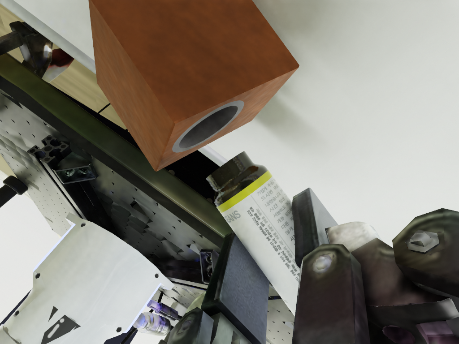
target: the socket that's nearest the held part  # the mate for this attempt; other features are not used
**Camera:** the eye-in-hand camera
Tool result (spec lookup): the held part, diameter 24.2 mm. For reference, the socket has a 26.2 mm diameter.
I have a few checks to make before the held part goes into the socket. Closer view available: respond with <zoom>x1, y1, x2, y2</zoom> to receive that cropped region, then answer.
<zoom>80, 74, 350, 344</zoom>
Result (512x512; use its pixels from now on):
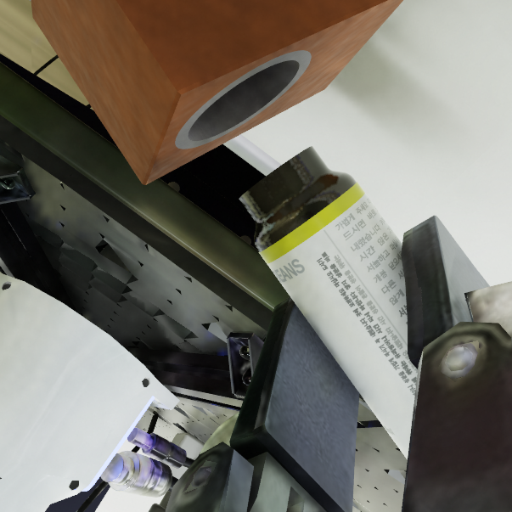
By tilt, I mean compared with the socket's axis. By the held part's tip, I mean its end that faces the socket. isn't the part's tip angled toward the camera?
yes
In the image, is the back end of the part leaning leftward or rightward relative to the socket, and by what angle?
Rightward, 2°
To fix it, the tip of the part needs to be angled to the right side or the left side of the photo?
It needs to be angled to the right side.
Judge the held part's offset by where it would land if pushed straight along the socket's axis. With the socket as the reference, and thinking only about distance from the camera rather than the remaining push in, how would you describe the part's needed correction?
Closer to the camera
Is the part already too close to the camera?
No
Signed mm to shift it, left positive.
-2.8 mm
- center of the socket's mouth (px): [244, 102]
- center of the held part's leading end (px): [275, 172]
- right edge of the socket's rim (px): [299, 64]
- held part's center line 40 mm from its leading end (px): [393, 335]
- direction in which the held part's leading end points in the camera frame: [-0.59, -0.81, 0.03]
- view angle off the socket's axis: 76 degrees
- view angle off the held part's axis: 86 degrees
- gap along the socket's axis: 14.7 mm
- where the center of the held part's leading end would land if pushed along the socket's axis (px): [235, 113]
